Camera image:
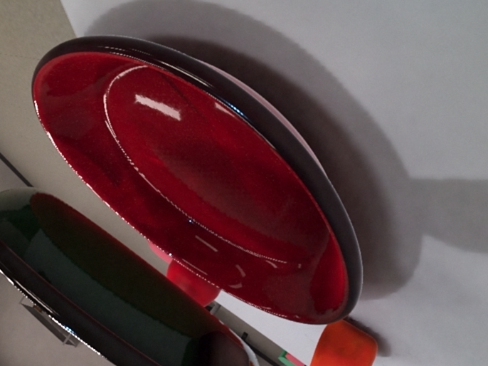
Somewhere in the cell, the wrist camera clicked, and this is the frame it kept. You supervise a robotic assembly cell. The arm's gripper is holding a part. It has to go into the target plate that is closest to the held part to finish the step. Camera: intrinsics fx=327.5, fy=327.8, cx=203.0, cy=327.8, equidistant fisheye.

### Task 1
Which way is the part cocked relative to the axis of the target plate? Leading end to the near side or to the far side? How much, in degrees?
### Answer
5° to the near side
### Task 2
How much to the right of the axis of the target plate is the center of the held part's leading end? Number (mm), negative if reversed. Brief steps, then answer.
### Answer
Leading end at (147, 269), target plate at (173, 210)
Gap along the axis ≈ 40.4 mm
Pushed straight in, it lands at (186, 220)
Its miss has a component of 16.1 px right
Scale that way ≈ 1.55 px/mm
Offset = 16.1 / 1.55 = 10.4 mm
So: 10.4
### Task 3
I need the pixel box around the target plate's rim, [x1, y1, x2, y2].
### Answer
[39, 55, 343, 320]
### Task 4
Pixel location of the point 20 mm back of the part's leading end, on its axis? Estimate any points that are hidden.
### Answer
(127, 295)
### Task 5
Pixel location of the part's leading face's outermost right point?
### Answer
(245, 346)
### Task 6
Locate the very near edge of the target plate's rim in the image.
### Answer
(240, 122)
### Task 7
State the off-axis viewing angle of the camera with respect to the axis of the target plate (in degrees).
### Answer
72
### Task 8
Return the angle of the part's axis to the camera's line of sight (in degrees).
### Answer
88
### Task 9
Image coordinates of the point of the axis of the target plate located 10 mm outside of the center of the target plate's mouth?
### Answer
(163, 222)
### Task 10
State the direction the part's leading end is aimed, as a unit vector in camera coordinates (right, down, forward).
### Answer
[0.61, -0.79, -0.01]
